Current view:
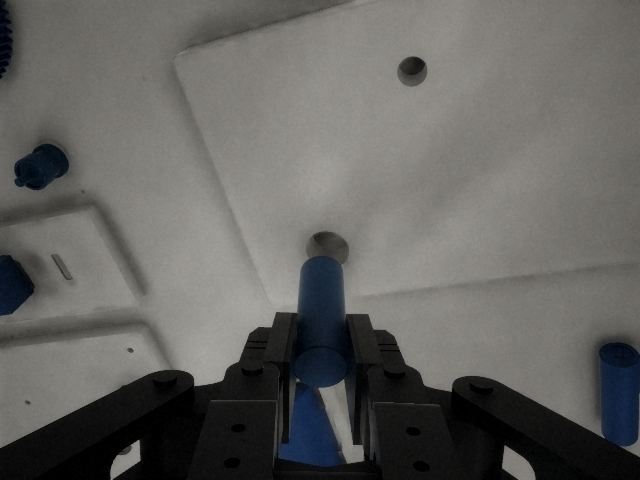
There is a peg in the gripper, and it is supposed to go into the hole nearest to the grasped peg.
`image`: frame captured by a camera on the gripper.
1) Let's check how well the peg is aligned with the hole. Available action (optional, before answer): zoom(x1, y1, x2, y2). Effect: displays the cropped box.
zoom(210, 200, 410, 400)
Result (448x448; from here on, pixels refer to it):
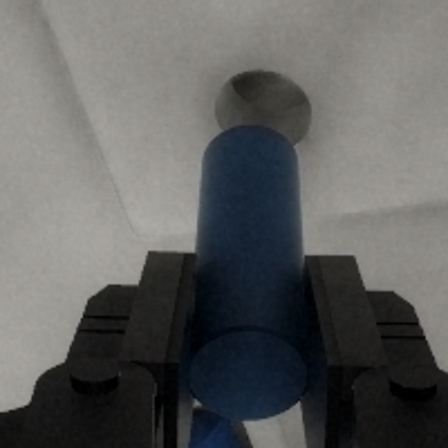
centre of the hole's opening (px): x=262, y=112
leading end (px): x=250, y=164
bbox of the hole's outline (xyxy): [215, 71, 310, 152]
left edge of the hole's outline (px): x=215, y=101
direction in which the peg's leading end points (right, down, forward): [0.01, -0.47, 0.88]
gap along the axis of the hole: 12.4 mm
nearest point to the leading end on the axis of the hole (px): x=252, y=153
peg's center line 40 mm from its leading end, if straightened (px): x=207, y=335
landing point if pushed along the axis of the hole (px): x=260, y=123
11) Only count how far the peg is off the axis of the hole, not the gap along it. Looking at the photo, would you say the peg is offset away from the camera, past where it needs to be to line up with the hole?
Yes
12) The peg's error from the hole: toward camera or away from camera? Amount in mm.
Away from camera, 2.3 mm.
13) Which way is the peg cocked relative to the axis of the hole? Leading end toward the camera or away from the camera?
away
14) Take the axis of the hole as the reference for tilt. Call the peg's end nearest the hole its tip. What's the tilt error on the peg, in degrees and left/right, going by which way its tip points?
7° left
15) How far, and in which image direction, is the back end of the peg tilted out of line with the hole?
7° to the right
